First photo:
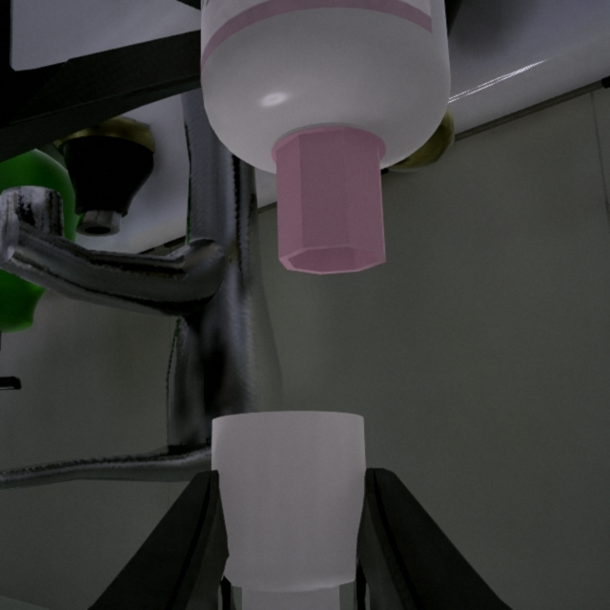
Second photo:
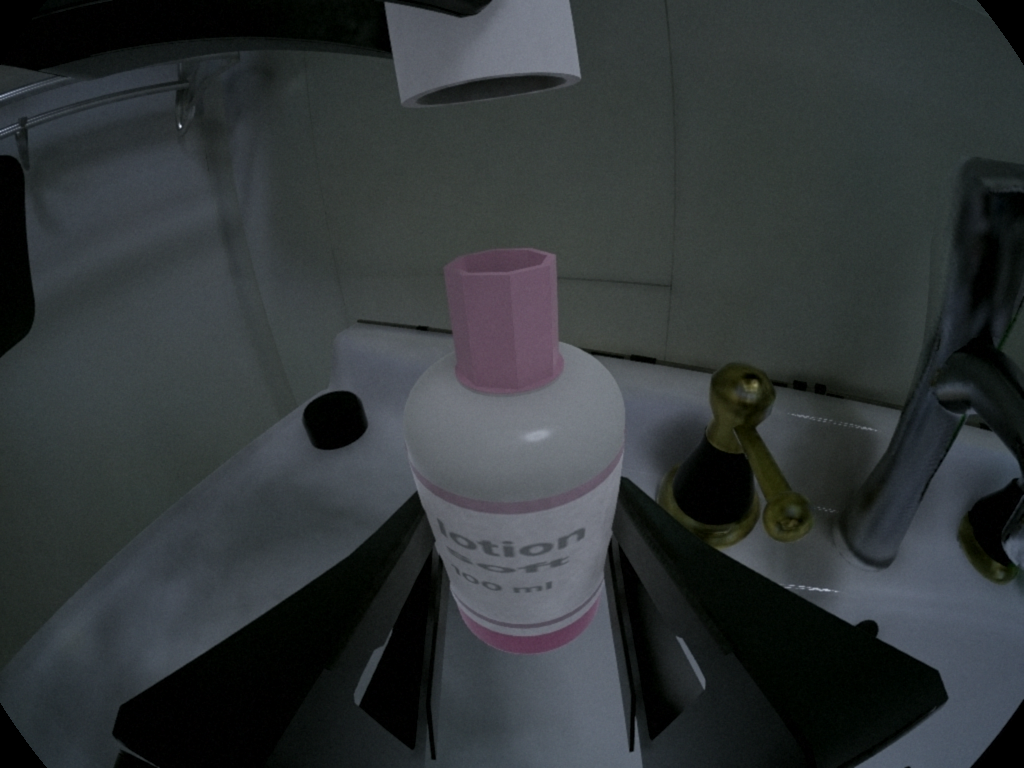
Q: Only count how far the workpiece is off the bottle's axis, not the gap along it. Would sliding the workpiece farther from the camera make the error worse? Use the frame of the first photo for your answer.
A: No
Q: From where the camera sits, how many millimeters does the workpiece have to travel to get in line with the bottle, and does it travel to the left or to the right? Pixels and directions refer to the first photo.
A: 8.3 mm, to the right
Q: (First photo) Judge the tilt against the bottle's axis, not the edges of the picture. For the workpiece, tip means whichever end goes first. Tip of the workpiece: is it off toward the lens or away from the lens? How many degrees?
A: Away from the lens, 4.0°
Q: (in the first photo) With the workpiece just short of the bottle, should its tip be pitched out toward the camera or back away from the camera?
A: Out toward the camera
